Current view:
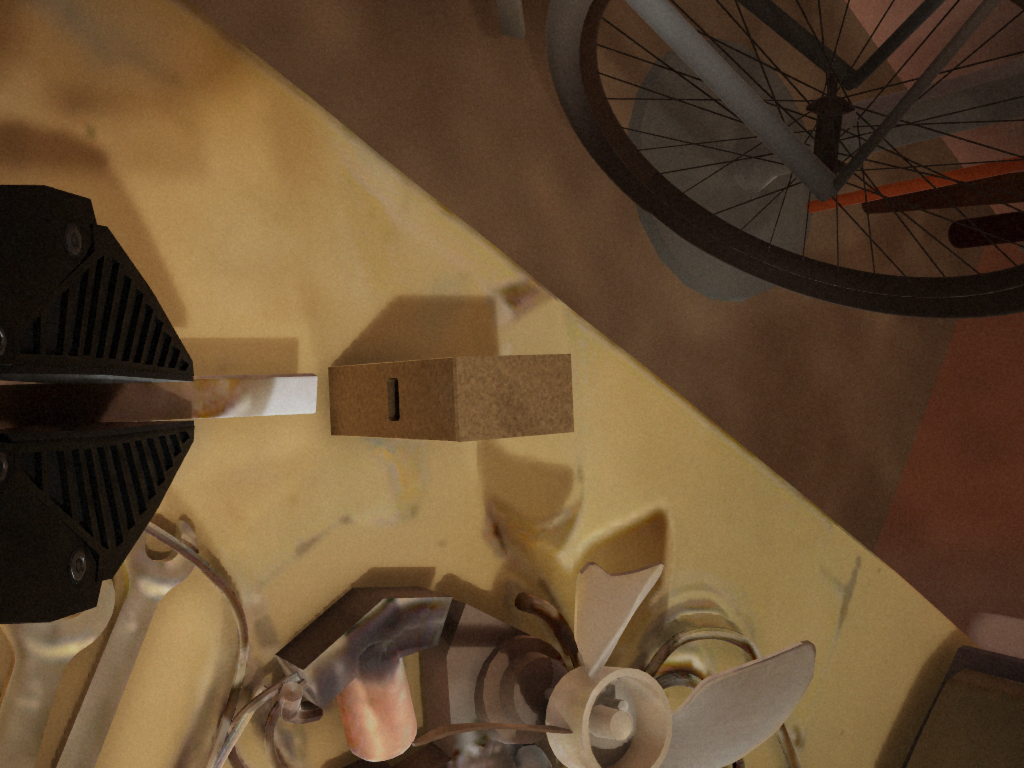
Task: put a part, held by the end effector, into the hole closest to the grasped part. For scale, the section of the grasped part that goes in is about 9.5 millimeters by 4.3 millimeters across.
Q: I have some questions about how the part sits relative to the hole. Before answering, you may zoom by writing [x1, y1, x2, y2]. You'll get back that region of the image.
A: [160, 230, 460, 530]
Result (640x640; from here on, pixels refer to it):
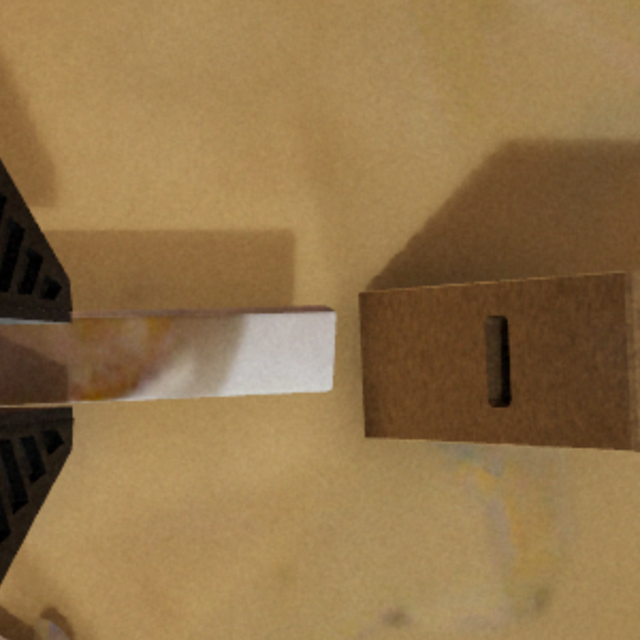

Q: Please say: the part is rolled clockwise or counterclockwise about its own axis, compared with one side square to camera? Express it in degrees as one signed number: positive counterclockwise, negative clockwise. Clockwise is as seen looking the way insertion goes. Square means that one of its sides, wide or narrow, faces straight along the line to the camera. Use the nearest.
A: -11

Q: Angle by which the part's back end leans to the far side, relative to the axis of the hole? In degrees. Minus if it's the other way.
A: 1

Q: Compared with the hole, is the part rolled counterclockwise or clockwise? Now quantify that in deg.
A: 11° clockwise

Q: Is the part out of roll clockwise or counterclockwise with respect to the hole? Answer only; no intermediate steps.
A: clockwise

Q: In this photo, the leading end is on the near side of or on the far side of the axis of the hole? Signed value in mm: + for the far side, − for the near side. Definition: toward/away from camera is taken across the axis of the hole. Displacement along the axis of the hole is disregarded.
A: 2.9

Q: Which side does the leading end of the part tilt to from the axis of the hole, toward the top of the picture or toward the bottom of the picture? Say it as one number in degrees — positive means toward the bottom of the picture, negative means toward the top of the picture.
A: 0
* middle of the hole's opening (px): (497, 361)
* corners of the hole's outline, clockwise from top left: (484, 316), (507, 315), (511, 407), (488, 407)
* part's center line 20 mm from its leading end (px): (152, 354)
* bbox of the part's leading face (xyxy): [317, 304, 336, 392]
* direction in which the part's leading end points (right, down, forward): [0.81, -0.03, 0.58]

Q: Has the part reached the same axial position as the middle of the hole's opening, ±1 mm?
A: no
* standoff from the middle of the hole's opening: 20.2 mm
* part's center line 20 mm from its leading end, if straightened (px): (153, 356)
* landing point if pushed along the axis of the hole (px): (484, 340)
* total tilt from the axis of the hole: 1°
